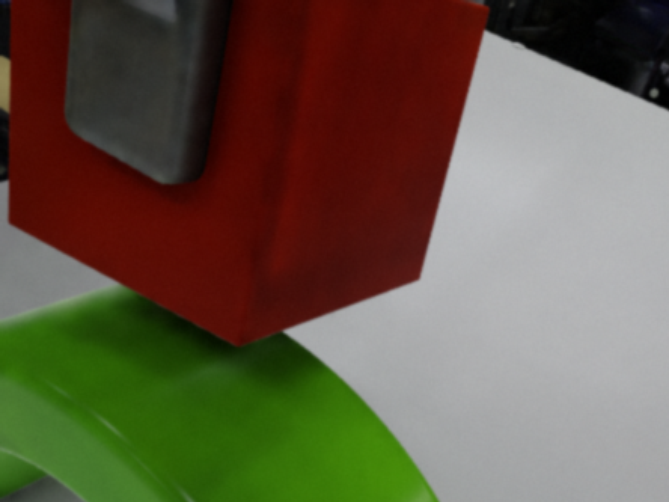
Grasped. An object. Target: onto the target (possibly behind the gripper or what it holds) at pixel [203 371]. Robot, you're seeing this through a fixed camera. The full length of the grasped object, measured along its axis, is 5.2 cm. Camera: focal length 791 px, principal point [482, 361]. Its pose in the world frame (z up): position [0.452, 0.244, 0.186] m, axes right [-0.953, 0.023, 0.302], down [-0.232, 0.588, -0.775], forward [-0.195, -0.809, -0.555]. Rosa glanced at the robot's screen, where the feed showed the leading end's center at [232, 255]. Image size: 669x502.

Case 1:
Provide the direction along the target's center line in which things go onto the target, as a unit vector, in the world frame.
[0.00, 0.00, -1.00]
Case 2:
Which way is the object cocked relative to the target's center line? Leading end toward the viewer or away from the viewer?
toward
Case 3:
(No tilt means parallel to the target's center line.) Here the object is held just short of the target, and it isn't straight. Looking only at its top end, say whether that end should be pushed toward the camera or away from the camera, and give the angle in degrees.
Toward the camera, 10°
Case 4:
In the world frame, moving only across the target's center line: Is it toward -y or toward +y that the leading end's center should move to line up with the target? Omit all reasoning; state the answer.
+y
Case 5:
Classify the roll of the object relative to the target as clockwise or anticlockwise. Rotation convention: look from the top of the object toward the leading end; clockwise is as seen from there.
anticlockwise
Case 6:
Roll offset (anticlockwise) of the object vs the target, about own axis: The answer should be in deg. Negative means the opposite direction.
2
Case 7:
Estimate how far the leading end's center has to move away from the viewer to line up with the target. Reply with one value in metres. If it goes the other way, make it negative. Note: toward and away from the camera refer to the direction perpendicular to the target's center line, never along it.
-0.0226
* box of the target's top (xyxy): [39, 298, 339, 471]
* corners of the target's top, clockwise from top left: [39, 379], [241, 298], [339, 365], [152, 471]
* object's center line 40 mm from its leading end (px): [263, 22]
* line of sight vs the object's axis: 68°
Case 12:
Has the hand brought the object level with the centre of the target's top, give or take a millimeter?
no
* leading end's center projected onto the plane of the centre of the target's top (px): [226, 297]
